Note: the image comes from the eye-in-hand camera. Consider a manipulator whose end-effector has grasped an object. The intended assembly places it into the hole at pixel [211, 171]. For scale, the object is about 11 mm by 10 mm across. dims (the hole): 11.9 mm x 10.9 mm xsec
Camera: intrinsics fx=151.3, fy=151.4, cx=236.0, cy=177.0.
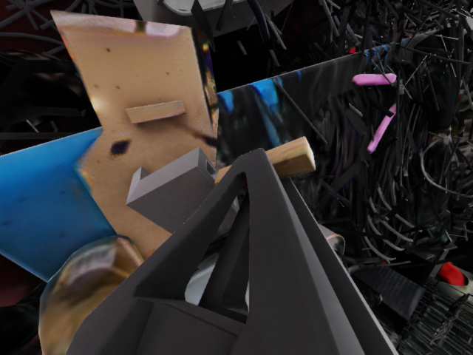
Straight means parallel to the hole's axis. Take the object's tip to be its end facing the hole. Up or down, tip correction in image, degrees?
Down 5°
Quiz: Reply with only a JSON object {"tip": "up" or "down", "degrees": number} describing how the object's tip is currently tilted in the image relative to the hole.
{"tip": "up", "degrees": 5}
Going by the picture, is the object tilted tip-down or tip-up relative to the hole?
tip-up
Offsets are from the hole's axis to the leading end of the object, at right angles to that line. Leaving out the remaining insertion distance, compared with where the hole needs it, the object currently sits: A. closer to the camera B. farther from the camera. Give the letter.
A
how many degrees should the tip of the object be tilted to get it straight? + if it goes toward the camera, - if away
+26°
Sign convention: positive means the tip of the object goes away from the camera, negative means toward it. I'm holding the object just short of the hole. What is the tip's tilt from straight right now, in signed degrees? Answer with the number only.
26
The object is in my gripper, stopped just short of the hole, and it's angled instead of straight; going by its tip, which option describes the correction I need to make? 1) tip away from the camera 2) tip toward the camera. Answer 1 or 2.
2
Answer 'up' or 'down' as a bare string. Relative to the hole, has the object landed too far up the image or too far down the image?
down
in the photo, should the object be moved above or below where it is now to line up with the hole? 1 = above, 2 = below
1
